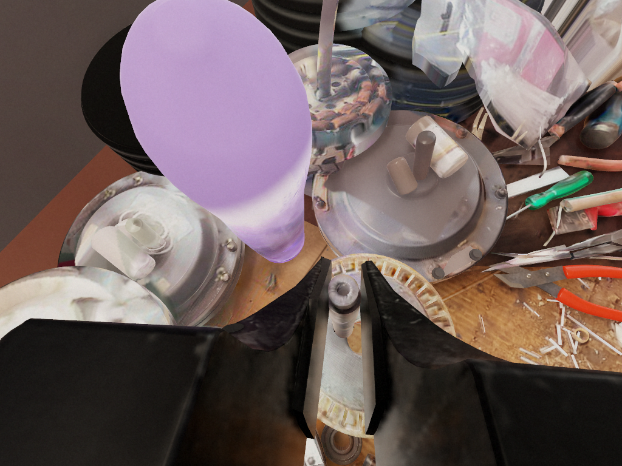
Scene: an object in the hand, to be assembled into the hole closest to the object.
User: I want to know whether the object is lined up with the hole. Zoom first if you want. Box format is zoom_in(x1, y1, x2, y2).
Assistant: zoom_in(280, 250, 430, 400)
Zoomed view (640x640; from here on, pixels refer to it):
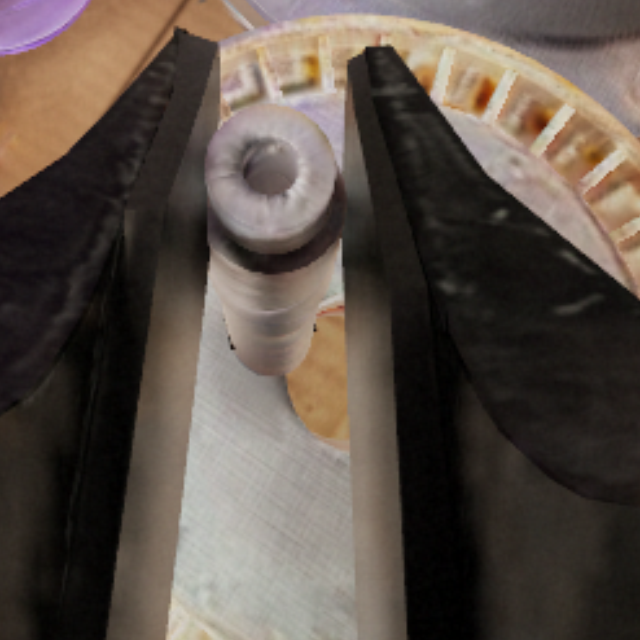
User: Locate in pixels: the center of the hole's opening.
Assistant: x=366, y=372
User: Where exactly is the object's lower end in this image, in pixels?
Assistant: x=270, y=334
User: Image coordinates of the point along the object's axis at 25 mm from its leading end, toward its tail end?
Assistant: x=270, y=313
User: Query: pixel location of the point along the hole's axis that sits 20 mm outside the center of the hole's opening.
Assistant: x=376, y=371
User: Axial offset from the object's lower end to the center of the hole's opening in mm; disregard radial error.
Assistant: Unclear when looking along the axis: probably 0 to 18 mm. A side view would settle it.
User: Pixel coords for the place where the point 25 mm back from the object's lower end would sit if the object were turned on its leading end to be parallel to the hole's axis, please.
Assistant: x=271, y=328
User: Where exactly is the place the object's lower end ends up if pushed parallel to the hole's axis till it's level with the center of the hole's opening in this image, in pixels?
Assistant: x=269, y=334
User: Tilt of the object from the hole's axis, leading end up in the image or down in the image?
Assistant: down
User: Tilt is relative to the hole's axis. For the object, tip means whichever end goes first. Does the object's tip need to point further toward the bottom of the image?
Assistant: No
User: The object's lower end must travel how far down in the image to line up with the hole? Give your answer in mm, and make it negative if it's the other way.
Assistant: +6.2
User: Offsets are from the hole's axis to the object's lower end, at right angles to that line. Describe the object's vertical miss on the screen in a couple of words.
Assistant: Too far up
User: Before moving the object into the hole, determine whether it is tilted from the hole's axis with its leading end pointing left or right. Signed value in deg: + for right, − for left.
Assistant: 0
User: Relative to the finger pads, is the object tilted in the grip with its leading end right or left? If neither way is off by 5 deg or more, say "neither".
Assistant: neither
